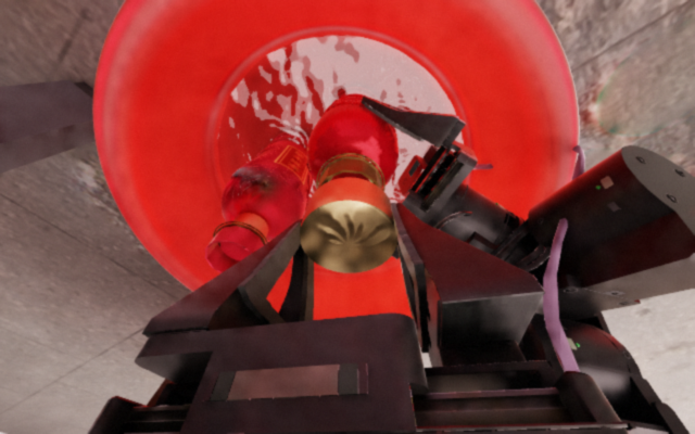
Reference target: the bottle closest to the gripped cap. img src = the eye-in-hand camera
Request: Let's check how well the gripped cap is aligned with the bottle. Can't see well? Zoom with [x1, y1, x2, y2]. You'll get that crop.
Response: [270, 120, 410, 260]
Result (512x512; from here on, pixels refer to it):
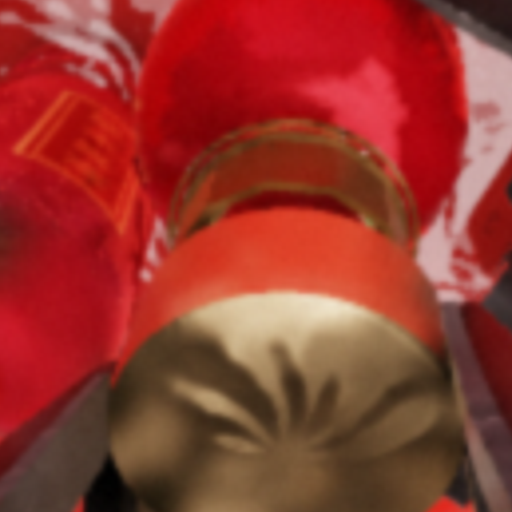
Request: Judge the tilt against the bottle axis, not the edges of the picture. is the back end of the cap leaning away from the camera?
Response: yes
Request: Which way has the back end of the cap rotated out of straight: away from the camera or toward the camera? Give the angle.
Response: Away from the camera, 3°
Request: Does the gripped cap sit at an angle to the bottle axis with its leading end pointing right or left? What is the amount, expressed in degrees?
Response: 0 degrees
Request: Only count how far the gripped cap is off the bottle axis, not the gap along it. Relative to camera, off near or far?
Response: Near
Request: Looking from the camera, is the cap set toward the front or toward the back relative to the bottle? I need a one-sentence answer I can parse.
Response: It is set toward the front.
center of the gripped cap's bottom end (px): (290, 344)
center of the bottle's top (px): (289, 294)
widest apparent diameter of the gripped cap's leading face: 310 px
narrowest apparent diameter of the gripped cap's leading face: 249 px
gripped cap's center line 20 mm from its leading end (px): (286, 432)
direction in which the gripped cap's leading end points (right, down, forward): [0.03, -0.61, 0.79]
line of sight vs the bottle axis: 31 degrees
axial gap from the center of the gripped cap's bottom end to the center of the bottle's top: 18 mm
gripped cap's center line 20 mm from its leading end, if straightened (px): (285, 427)
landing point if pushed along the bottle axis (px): (293, 284)
